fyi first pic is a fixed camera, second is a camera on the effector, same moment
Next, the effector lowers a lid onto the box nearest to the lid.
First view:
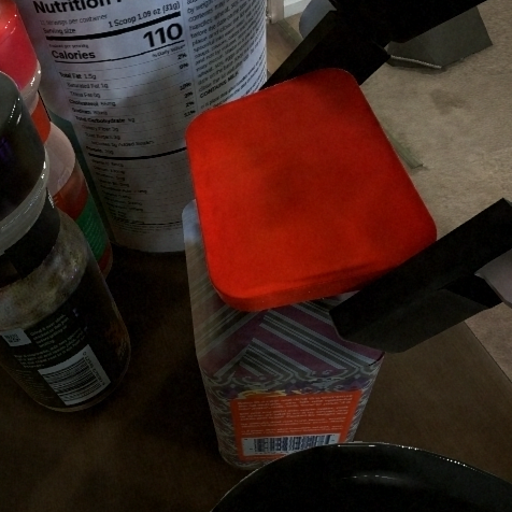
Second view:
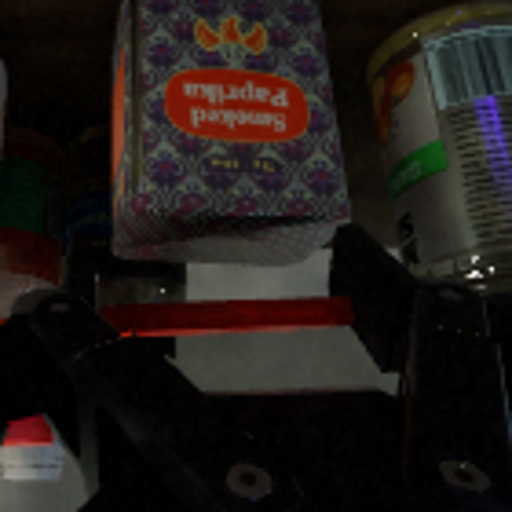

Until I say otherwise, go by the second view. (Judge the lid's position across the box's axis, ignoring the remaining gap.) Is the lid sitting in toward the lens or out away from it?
in
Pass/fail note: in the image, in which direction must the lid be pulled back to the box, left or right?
Right
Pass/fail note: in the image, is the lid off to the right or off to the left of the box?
Off to the left
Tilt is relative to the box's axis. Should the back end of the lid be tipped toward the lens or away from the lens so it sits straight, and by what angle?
Toward the lens, 11°
